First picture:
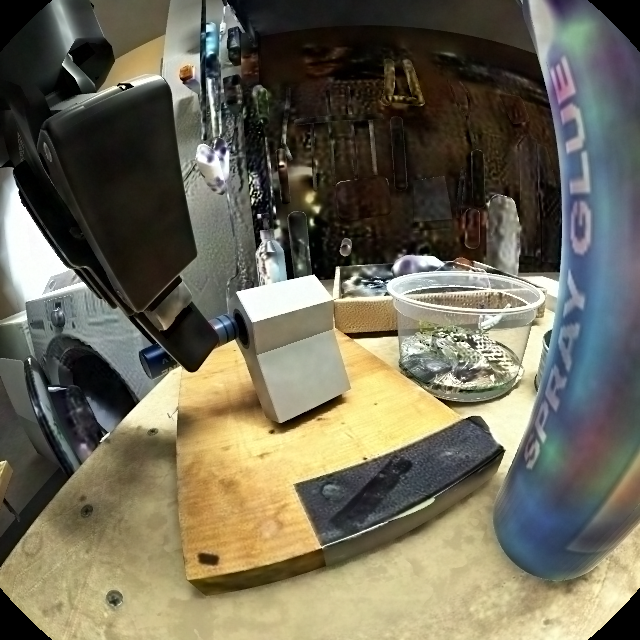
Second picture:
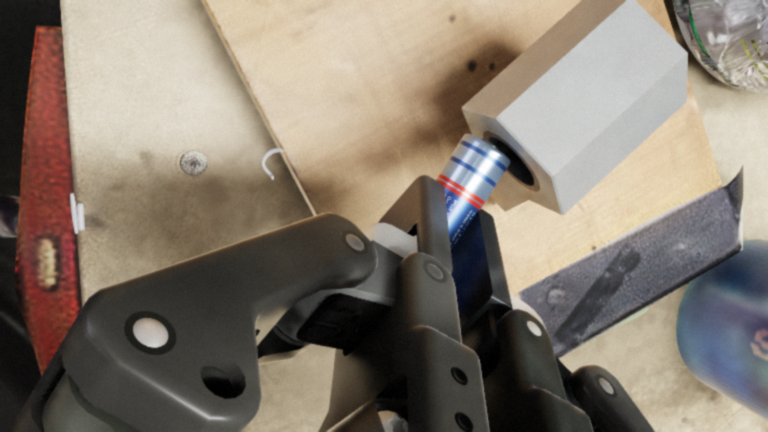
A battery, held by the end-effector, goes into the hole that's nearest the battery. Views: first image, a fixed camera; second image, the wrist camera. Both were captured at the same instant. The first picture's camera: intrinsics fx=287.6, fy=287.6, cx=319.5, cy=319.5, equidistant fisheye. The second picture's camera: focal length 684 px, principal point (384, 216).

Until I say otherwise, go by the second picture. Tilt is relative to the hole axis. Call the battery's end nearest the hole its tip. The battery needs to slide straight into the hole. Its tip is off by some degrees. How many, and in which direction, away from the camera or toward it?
8 degrees, toward the camera.

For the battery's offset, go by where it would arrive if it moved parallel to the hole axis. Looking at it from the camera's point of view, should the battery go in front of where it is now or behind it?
behind

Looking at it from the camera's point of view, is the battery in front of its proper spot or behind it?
front

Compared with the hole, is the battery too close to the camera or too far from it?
Too close

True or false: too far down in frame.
False

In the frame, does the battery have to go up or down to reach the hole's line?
It has to go down in the frame.

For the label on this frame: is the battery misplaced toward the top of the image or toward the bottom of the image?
Top

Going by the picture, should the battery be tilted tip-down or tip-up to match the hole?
tip-down

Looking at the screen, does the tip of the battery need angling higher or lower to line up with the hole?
Lower
